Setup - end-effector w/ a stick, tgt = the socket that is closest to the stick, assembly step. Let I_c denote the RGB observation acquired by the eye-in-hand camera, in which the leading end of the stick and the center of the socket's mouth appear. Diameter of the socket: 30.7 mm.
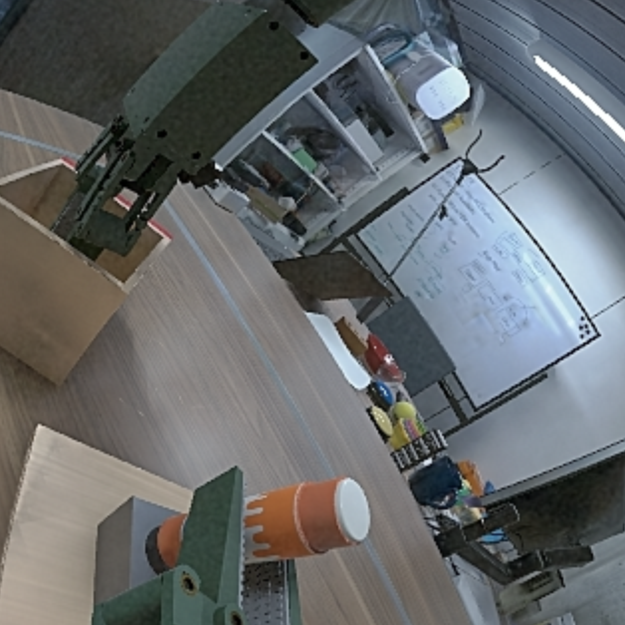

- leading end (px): [179, 543]
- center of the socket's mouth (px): [171, 554]
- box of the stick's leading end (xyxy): [157, 516, 199, 571]
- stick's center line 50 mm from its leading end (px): [258, 529]
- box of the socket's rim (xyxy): [145, 525, 195, 583]
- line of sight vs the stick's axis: 41 degrees
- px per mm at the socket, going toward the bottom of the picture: 2.0
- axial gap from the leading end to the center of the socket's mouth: 6 mm
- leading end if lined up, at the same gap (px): [178, 550]
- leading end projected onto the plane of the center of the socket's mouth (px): [172, 547]
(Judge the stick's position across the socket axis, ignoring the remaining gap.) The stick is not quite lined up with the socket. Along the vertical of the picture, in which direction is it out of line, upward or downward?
Upward
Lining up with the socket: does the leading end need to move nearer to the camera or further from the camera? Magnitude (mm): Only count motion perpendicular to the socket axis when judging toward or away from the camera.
nearer, 3 mm
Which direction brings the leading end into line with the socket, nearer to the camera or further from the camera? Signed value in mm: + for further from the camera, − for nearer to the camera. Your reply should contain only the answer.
-3
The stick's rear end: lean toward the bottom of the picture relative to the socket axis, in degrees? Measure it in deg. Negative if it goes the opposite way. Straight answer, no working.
14
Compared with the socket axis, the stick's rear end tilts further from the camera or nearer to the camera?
nearer
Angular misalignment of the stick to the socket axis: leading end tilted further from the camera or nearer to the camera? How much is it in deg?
further, 4 degrees
